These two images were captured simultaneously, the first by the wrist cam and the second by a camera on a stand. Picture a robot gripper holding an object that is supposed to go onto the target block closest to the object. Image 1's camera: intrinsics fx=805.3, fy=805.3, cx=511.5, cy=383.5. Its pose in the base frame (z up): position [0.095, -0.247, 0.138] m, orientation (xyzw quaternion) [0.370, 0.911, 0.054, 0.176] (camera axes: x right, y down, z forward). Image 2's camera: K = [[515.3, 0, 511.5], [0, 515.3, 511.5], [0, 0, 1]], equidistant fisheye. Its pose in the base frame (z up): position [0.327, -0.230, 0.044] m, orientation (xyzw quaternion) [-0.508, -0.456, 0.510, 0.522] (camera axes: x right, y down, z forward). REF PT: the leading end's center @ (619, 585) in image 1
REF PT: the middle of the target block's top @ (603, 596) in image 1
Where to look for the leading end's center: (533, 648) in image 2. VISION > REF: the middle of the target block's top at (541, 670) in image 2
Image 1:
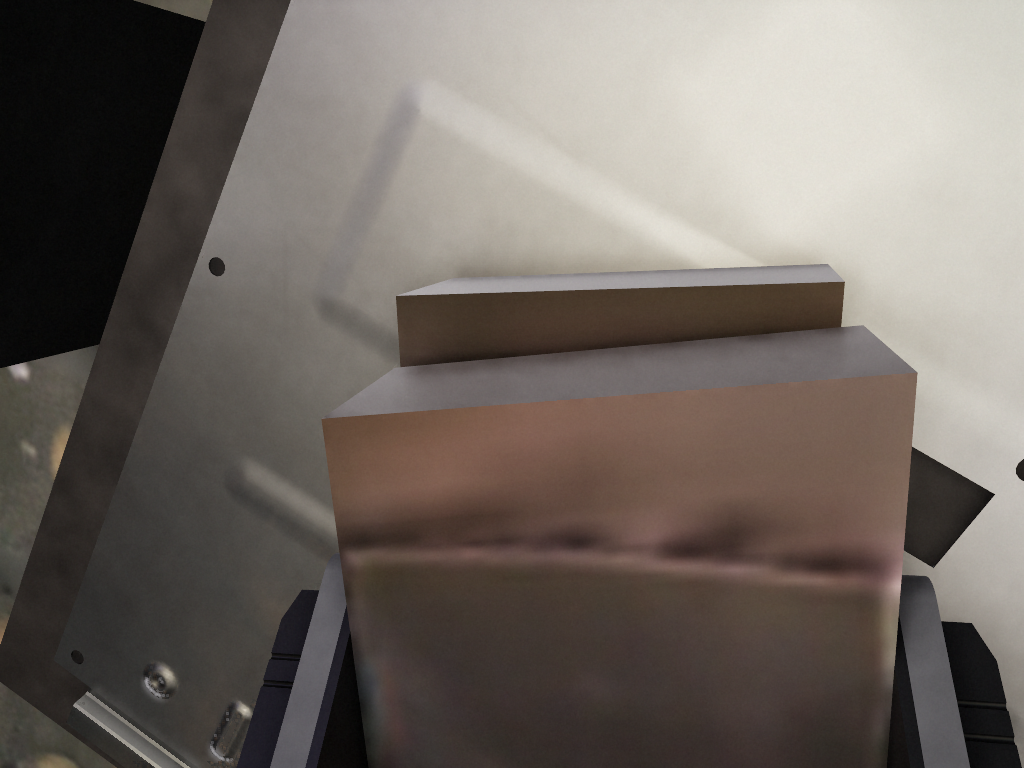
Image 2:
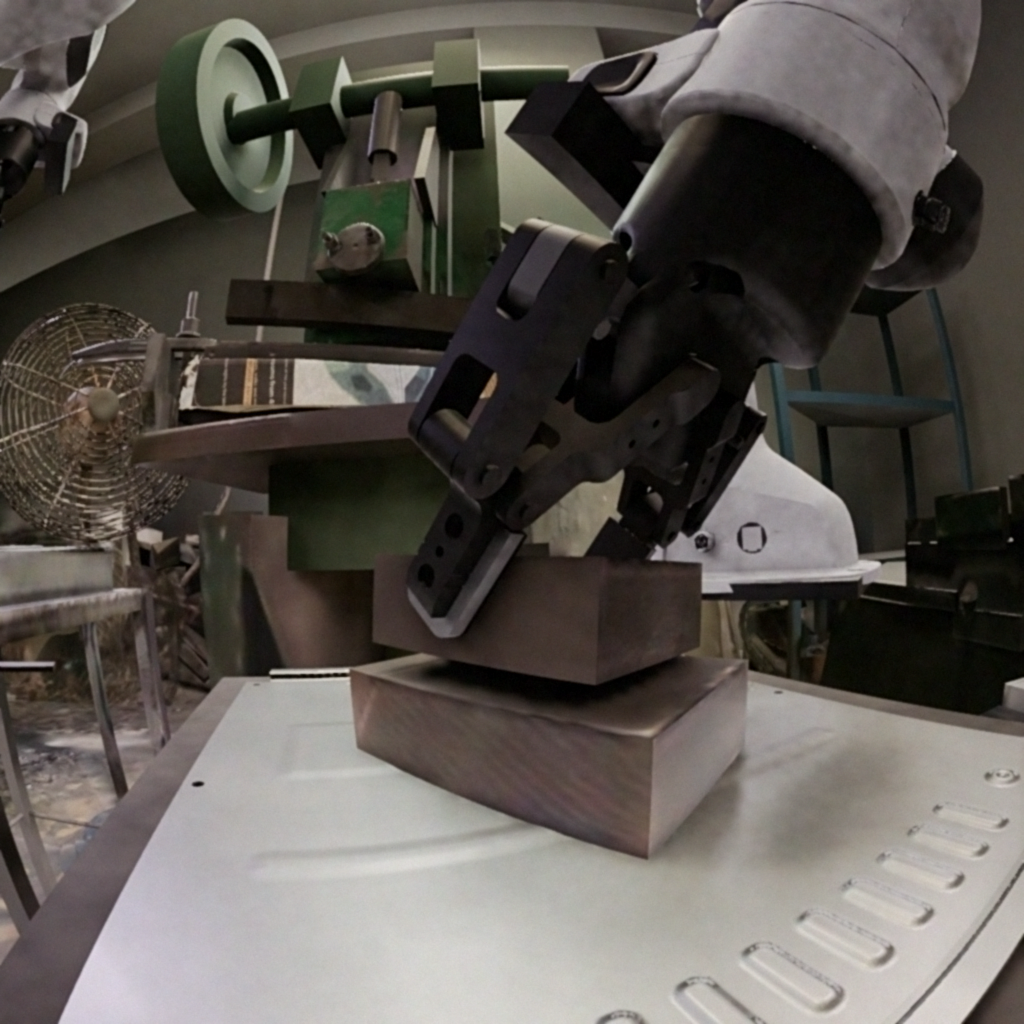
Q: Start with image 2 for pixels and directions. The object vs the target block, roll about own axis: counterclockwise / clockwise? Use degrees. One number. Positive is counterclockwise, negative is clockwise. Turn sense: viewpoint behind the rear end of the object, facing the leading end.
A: 1
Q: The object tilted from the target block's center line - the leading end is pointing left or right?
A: left
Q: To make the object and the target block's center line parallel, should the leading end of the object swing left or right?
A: right
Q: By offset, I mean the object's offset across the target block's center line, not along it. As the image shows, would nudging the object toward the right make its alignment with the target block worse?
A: No
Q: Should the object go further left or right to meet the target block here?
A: right
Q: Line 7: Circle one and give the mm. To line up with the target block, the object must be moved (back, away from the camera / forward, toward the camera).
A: Forward, toward the camera, 6.9 mm
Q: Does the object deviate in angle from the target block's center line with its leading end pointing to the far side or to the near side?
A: near side
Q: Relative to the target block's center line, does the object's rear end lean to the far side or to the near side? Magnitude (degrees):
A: far side, 3 deg
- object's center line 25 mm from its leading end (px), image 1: (606, 669)
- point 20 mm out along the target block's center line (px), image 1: (581, 655)
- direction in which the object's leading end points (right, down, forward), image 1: [0.20, -0.25, 0.95]
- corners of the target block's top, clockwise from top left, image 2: (344, 667), (490, 637), (750, 658), (653, 740)
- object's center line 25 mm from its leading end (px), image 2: (535, 574)
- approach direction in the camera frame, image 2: [0.04, 1.00, -0.07]
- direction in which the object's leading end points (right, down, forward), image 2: [-0.03, 0.99, -0.11]
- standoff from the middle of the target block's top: 6.4 mm
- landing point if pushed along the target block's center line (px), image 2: (534, 666)
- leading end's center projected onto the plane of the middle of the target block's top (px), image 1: (624, 568)
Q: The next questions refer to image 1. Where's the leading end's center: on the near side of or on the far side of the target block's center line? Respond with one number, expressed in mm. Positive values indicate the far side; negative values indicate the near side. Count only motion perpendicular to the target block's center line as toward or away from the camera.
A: -7.0
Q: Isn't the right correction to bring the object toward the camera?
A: No
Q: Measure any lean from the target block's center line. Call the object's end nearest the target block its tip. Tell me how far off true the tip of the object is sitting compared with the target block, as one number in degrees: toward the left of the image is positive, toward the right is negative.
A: 5°
